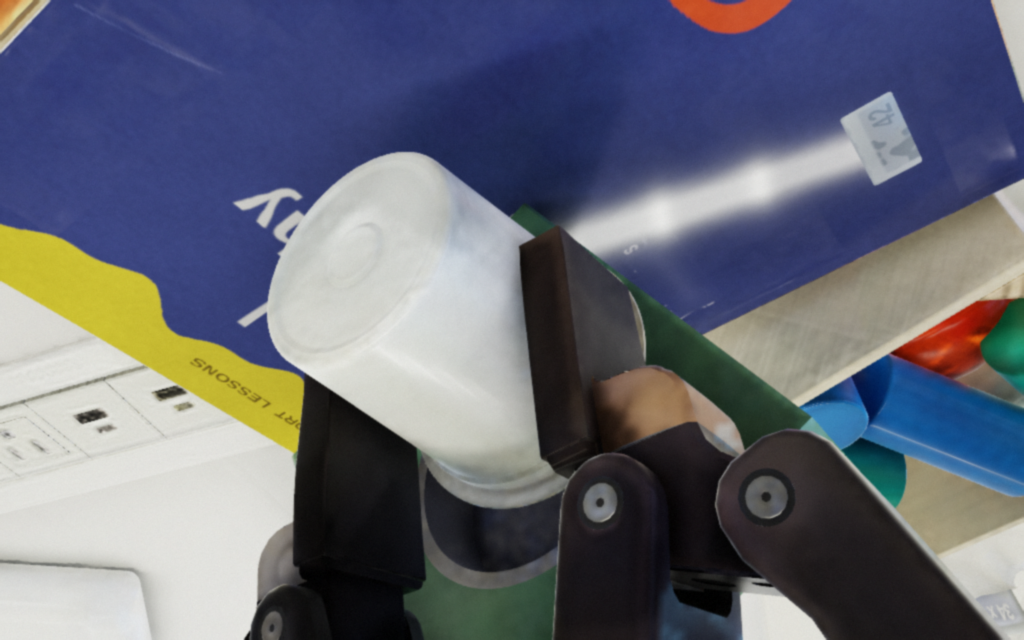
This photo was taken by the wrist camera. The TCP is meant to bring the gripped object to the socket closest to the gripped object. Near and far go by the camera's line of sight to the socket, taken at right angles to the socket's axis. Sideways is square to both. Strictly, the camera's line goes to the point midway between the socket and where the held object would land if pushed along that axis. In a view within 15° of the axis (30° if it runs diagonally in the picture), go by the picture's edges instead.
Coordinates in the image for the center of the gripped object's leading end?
[522, 375]
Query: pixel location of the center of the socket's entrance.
[519, 444]
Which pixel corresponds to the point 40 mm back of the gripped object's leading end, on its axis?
[377, 269]
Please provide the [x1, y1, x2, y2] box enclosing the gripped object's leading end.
[417, 257, 646, 508]
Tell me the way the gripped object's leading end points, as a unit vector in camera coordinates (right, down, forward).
[0.56, 0.45, 0.70]
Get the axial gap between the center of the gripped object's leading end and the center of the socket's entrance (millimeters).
13 mm
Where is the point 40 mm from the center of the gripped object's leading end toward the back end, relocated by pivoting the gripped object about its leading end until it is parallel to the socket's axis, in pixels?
[366, 249]
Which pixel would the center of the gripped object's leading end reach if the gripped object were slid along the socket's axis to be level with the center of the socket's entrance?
[564, 409]
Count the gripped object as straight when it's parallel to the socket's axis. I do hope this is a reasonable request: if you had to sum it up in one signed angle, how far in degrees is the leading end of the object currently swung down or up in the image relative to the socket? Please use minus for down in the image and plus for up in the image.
+2°
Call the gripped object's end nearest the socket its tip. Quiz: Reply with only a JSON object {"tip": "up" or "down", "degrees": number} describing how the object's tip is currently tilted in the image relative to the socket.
{"tip": "up", "degrees": 2}
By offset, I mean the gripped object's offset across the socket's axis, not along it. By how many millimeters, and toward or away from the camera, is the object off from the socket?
4 mm toward the camera.
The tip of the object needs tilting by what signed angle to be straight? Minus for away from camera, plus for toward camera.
+9°
